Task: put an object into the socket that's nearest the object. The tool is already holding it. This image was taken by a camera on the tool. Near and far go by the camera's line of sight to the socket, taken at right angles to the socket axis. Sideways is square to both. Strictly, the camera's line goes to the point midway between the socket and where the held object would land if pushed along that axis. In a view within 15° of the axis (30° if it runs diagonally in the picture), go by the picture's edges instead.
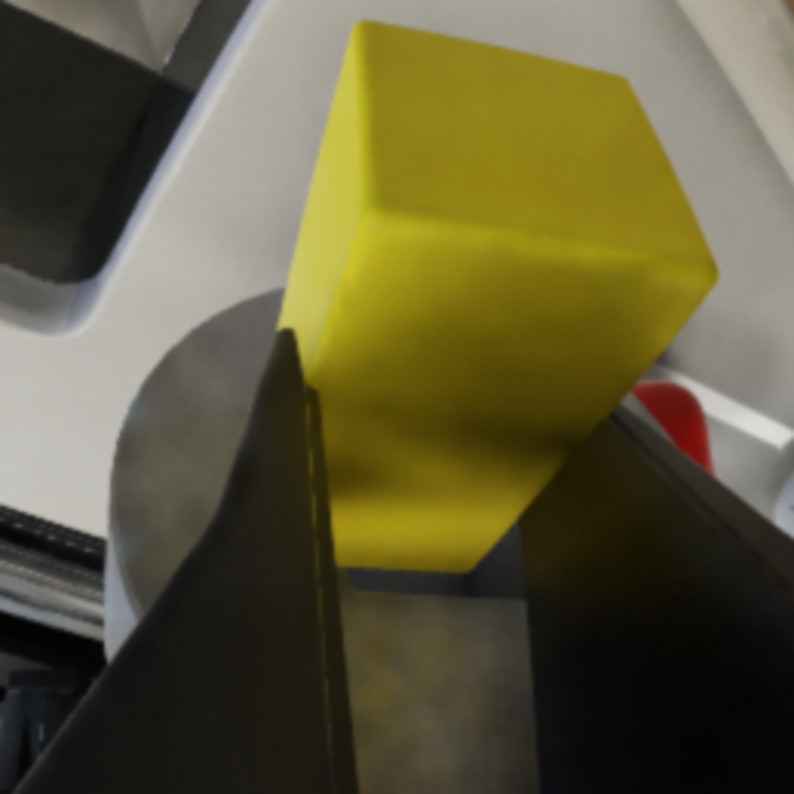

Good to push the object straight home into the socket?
Not yet. Swing the object's rear end 8° away from the camera, pivoting on its leading end. Shift the object 13 mm right and 7 mm away from the camera. Then push it straight in.
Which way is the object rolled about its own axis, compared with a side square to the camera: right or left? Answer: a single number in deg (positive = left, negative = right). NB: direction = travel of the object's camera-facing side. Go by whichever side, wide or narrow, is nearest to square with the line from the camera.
-24
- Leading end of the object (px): [363, 472]
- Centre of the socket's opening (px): [453, 499]
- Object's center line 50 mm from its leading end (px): [487, 212]
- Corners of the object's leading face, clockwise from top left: [265, 375], [454, 396], [471, 575], [254, 561]
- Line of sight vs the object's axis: 31°
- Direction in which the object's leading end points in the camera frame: [-0.19, 0.66, 0.72]
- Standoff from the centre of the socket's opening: 5 mm
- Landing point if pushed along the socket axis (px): [355, 491]
